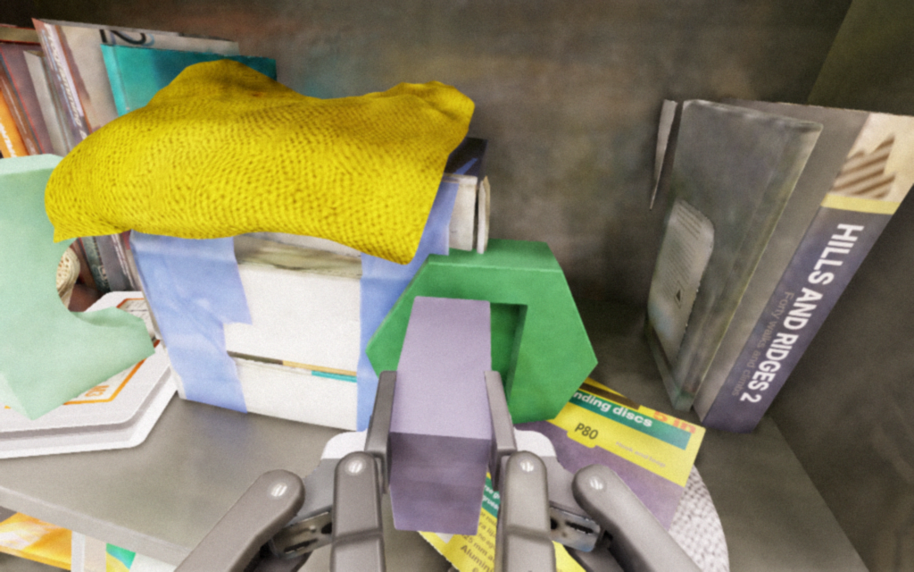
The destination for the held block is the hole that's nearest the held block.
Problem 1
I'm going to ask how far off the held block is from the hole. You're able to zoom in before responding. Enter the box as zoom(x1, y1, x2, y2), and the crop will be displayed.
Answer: zoom(270, 132, 710, 572)
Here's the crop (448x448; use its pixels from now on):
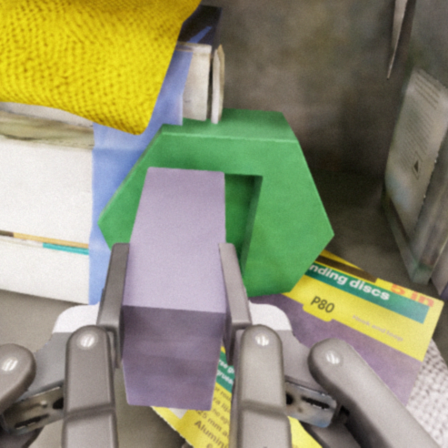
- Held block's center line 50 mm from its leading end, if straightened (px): (183, 300)
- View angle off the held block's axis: 46°
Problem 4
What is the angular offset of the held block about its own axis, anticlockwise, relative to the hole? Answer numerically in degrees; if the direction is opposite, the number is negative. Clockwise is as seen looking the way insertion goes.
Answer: +2
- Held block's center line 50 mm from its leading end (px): (175, 308)
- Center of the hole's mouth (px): (217, 229)
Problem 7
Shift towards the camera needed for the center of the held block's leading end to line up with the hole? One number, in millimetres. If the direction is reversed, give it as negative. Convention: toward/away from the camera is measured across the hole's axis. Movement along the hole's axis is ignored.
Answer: -20.2
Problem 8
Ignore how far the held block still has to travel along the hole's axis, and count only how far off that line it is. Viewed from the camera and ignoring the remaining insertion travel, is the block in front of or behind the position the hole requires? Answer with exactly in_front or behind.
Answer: in_front
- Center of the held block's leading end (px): (183, 224)
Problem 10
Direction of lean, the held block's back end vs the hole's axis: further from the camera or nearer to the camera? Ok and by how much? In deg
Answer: Further, 6°
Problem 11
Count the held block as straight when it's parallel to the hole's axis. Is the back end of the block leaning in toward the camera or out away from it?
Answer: away
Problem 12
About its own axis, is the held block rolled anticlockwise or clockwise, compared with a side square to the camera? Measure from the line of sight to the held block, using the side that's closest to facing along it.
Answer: Anticlockwise
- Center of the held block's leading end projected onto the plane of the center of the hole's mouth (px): (183, 204)
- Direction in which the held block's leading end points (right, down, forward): [0.06, -0.58, 0.81]
